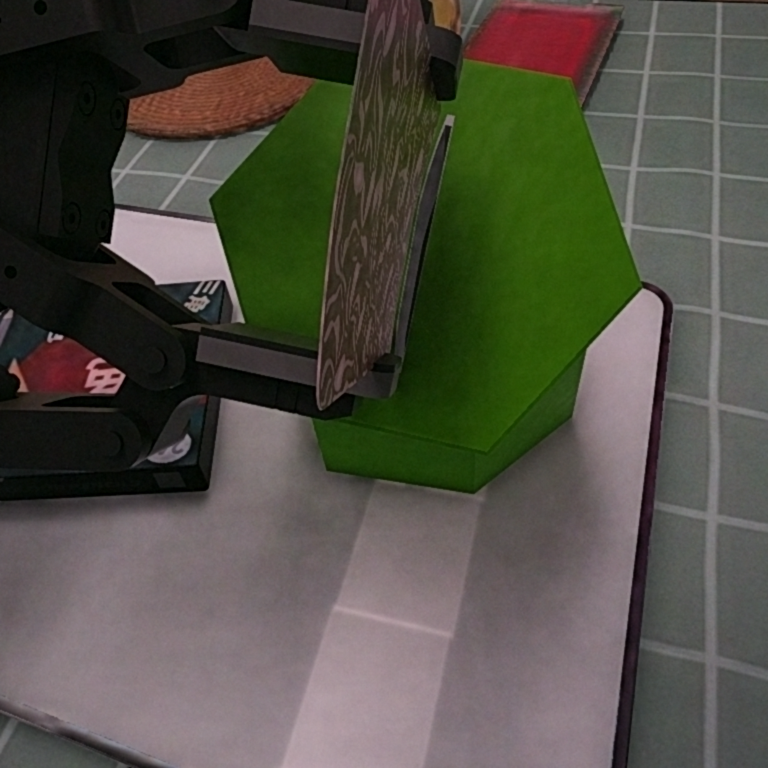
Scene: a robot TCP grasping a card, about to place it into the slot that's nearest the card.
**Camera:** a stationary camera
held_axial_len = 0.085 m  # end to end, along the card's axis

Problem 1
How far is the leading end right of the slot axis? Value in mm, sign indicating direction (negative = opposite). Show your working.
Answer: Leading end at [411, 234], slot at [419, 241]
Gap along the axis ≈ 5.2 mm
Pushed straight in, it lands at [412, 241]
Its miss has a component of 6.7 px left
Scale that way ≈ 4.24 px/mm
Offset = 6.7 / 4.24 = 1.6 mm
Answer: -1.6
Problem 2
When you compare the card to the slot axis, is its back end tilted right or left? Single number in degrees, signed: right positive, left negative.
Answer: -4
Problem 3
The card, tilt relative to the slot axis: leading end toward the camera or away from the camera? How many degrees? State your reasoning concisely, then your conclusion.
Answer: Leading end at [411, 234]
50 mm back along its center line: [386, 205]
If it were straight, that would be at [400, 147]
The difference has a component of 53.9 px toward the camera
At about 6.24 px/mm, that's 53.9 / 6.24 = 8.6 mm
Its back end leans asin(8.6 / 50) = 10° that way, so its leading end points away from the camera
Answer: away, 10 deg
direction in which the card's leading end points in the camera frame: [0.12, -0.12, 0.99]
